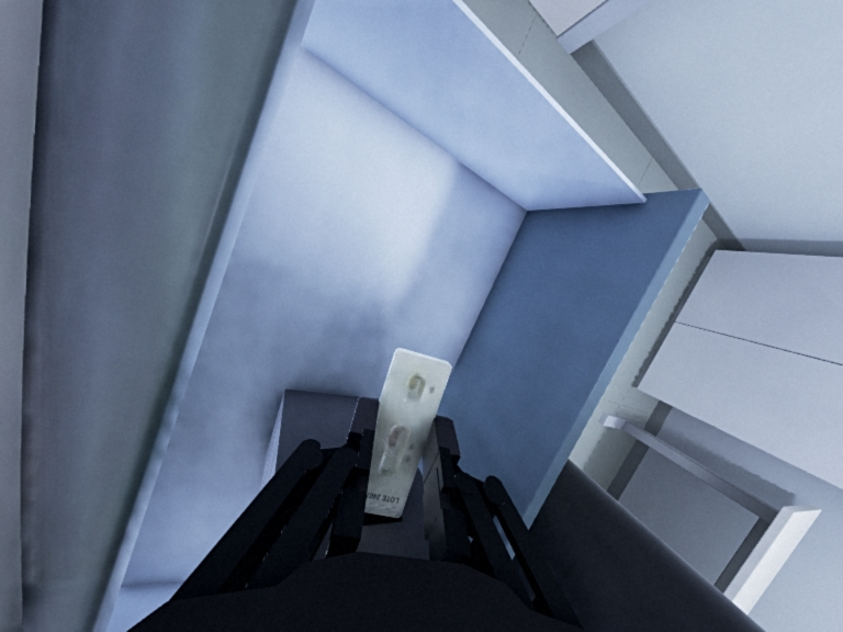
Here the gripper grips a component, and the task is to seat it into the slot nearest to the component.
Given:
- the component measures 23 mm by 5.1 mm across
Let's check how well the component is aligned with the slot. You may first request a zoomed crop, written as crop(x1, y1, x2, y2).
crop(310, 280, 580, 550)
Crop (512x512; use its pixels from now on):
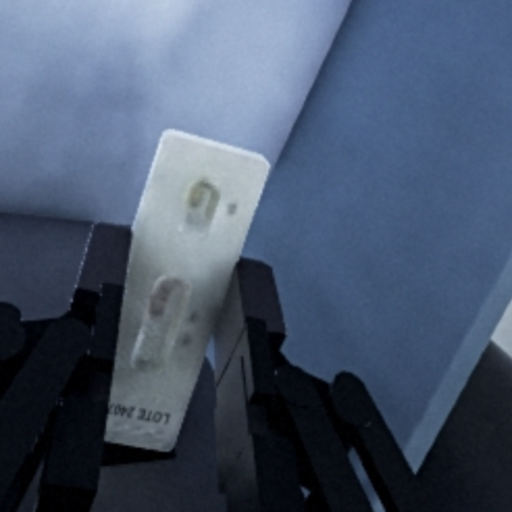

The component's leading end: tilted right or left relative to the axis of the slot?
right

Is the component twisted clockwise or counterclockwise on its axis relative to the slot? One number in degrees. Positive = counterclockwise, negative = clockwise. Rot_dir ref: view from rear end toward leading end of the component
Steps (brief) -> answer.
Across its leading end, its midline runs from x=69, y=426 to x=171, y=444
Matched to the slot, that would run from x=69, y=439 to x=168, y=432
So it's rolled about 17° clockwise
=> -17

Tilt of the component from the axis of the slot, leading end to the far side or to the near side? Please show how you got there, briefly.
If it were straight, the component would be seen about 45° from end-on
It's seen about 49° from end-on
Its rear end leans 49 - 45 = 4° to the far side, so its leading end points to the near side
=> near side

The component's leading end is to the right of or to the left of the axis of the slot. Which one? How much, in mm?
left, 0.4 mm
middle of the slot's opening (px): x=119, y=446
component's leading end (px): x=121, y=435
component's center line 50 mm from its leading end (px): x=191, y=226
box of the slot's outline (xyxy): [57, 426, 177, 470]
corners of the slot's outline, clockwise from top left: x=57, y=434, x=167, y=426, x=177, y=458, x=62, y=470
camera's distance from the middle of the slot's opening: 14.3 cm
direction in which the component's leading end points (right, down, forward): [-0.31, 0.95, 0.10]
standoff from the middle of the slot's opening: 2.8 mm
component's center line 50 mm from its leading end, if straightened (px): x=196, y=235
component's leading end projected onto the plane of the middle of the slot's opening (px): x=117, y=446
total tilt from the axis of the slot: 4°
